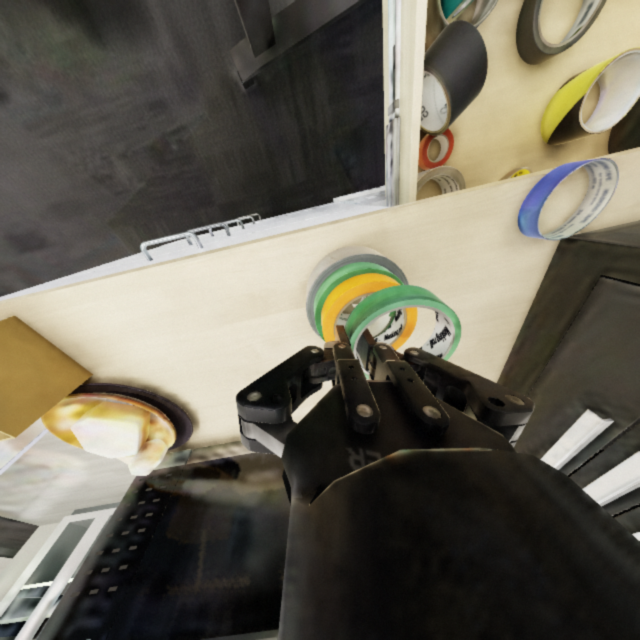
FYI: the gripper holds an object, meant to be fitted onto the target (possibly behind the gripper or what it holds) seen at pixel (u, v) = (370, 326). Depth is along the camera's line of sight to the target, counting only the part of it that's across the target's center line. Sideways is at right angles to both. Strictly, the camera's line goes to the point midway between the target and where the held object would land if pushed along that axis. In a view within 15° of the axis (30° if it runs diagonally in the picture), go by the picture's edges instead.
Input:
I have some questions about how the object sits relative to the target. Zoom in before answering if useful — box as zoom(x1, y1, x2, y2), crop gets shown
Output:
zoom(270, 180, 510, 420)
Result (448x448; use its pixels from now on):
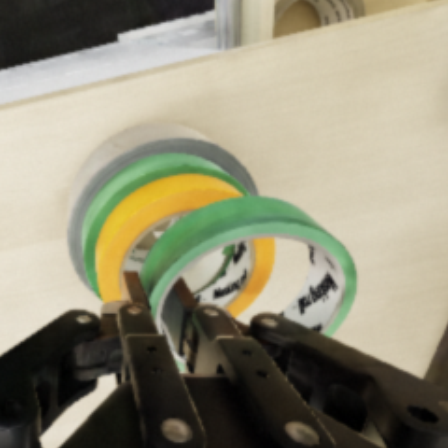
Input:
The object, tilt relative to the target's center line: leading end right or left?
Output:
Right
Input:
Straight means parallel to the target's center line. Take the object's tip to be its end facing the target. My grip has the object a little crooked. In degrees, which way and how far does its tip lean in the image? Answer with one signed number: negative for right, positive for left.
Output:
-4°
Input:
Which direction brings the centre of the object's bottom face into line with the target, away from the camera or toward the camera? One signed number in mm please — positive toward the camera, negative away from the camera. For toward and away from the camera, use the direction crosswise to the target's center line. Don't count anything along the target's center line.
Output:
-7
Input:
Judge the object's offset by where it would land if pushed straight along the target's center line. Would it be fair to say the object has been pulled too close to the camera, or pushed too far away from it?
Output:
pulled
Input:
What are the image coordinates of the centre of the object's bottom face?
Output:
(229, 280)
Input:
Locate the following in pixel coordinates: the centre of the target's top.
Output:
(187, 273)
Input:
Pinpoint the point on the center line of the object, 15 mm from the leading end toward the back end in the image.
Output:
(239, 299)
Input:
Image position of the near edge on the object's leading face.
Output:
(190, 211)
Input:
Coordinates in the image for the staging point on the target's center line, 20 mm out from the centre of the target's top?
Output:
(197, 294)
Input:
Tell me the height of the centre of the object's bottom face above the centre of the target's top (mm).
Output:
29
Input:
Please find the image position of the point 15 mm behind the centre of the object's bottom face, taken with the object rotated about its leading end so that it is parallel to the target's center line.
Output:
(241, 298)
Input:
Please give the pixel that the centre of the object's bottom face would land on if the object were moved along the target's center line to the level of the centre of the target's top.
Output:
(209, 251)
